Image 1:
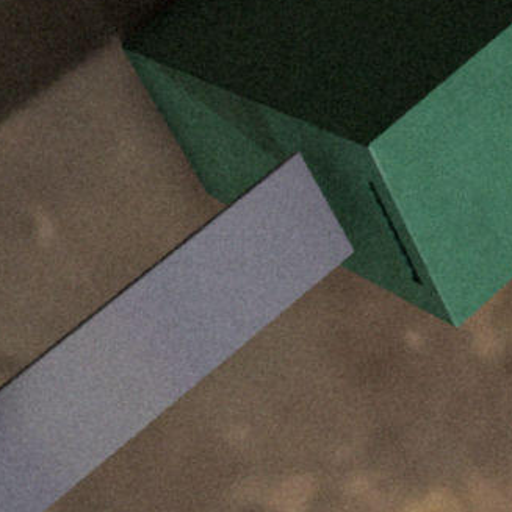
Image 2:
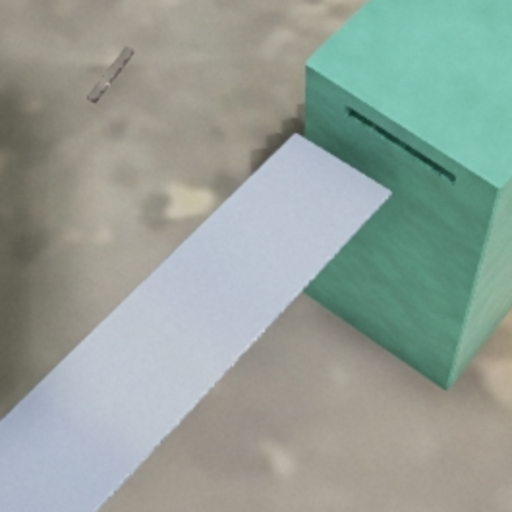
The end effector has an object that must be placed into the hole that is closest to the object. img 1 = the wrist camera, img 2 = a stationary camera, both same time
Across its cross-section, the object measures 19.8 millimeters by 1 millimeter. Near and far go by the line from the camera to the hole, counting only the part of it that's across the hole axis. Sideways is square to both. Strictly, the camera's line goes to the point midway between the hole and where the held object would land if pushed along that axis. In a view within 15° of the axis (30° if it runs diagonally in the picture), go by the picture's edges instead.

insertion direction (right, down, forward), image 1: [0.74, -0.63, 0.24]

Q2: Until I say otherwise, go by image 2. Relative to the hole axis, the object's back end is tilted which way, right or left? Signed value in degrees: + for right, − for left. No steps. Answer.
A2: -1
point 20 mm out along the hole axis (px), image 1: (296, 317)
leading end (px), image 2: (342, 163)
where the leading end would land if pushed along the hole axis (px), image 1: (346, 184)
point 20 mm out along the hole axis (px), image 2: (320, 230)
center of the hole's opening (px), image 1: (392, 232)

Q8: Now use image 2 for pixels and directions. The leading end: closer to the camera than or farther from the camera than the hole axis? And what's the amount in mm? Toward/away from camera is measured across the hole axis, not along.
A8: farther, 9 mm
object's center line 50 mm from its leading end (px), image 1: (67, 413)
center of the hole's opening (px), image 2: (398, 144)
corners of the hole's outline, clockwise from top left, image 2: (344, 103), (456, 176), (453, 186), (343, 114)
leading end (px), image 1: (325, 202)
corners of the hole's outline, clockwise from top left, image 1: (360, 176), (372, 181), (423, 286), (412, 280)
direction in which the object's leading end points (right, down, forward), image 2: [0.57, -0.65, 0.50]
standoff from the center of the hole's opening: 4 mm
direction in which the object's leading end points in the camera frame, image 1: [0.75, -0.61, 0.25]

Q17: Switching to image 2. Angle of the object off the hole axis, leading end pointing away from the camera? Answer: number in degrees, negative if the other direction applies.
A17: -1

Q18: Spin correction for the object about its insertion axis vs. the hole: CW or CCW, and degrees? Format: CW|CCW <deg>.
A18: CW 5
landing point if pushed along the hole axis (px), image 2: (359, 145)

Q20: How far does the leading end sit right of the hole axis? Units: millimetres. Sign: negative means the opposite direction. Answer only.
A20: -5

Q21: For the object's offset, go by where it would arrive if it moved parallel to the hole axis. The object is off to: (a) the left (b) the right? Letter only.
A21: a

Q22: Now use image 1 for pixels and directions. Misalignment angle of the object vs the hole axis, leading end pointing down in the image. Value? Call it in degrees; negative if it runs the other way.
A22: 1
